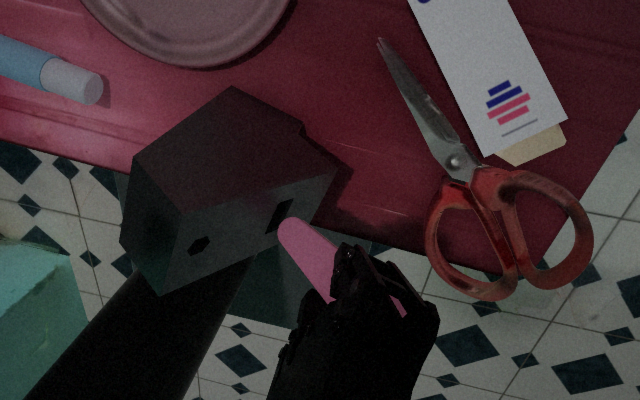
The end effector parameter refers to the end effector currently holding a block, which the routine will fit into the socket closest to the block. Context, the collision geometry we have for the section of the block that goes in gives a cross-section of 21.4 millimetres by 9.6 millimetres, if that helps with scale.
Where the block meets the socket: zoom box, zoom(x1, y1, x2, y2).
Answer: zoom(230, 180, 360, 310)
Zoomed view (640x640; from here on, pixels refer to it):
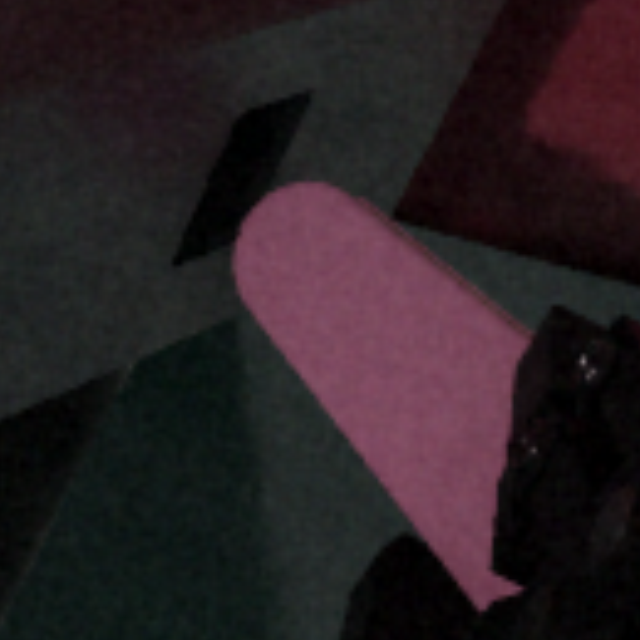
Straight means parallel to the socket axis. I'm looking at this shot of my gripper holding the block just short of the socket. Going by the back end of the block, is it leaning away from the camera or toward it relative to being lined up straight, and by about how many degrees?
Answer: Toward the camera, 4°
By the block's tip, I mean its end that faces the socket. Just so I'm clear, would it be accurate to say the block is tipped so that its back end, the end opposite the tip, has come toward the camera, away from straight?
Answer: Yes
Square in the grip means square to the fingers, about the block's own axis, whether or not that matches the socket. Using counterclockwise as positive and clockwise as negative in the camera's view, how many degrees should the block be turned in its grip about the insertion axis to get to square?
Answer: +19°
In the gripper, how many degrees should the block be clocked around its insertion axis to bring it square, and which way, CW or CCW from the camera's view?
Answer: 19° CCW
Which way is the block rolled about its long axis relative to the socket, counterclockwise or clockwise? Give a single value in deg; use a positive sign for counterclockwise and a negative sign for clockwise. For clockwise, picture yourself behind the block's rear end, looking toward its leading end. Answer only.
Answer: -31
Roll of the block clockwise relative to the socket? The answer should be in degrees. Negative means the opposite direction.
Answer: 31
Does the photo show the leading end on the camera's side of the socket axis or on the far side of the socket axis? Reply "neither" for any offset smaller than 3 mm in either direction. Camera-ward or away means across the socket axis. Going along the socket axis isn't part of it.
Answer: neither
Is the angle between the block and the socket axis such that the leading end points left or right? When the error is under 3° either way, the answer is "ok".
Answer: ok
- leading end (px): [270, 213]
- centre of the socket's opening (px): [241, 179]
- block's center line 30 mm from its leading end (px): [445, 396]
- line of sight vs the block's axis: 63°
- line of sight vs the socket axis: 66°
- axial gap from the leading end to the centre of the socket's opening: 5.9 mm
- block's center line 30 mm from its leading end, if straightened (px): [452, 396]
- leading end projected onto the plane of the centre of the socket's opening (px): [237, 178]
